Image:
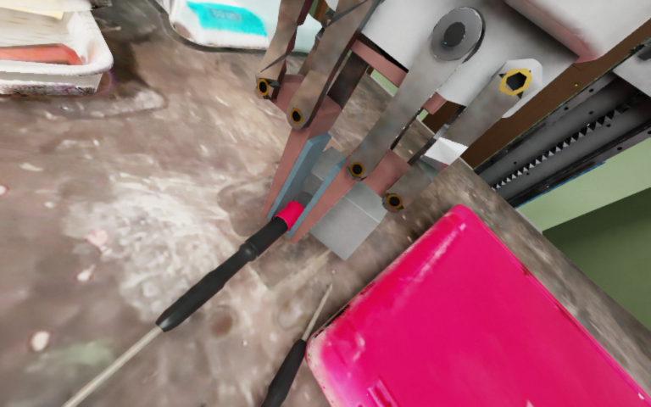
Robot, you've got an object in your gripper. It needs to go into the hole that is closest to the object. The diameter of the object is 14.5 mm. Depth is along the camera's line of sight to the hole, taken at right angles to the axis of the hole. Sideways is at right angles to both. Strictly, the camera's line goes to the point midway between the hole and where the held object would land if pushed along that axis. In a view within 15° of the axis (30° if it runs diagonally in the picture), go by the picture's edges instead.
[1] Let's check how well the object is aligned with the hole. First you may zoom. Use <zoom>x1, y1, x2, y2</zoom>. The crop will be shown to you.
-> <zoom>240, 150, 360, 270</zoom>
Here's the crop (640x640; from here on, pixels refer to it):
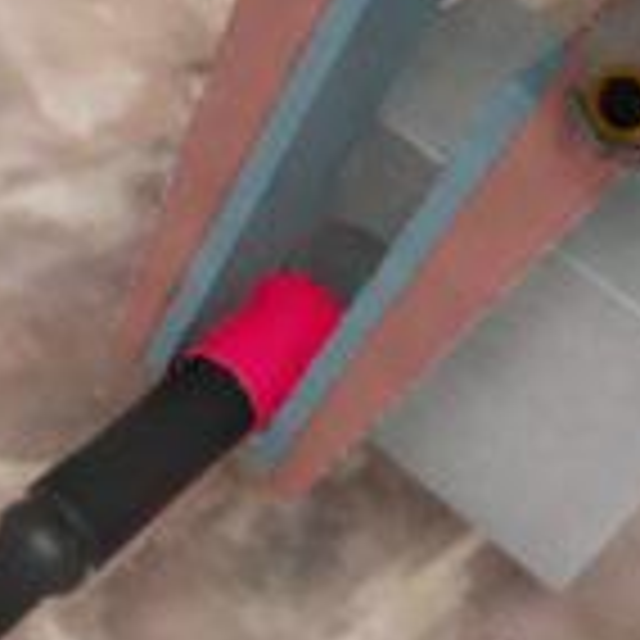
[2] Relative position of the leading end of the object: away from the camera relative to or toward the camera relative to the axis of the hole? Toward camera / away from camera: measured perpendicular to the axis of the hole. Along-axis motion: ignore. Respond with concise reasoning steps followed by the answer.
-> Leading end at [304, 321], hole at [360, 277]
Gap along the axis ≈ 9.4 mm
Pushed straight in, it lands at [349, 282]
Its miss has a component of 10.9 px away from the camera
Scale that way ≈ 5.05 px/mm
Offset = 10.9 / 5.05 = 2.2 mm
Answer: away
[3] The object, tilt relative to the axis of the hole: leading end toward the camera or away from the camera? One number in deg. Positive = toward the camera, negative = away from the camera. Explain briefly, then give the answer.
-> If it were straight, the object would be seen about 54° from end-on
It's seen about 53° from end-on
Its rear end leans 54 - 53 = 1° toward the camera, so its leading end points away from the camera
Answer: -1
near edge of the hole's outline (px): [391, 250]
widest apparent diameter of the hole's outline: 124 px
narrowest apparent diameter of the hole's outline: 79 px
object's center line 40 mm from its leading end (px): [53, 537]
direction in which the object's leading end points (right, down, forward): [0.52, -0.50, 0.69]
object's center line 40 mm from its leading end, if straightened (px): [50, 537]
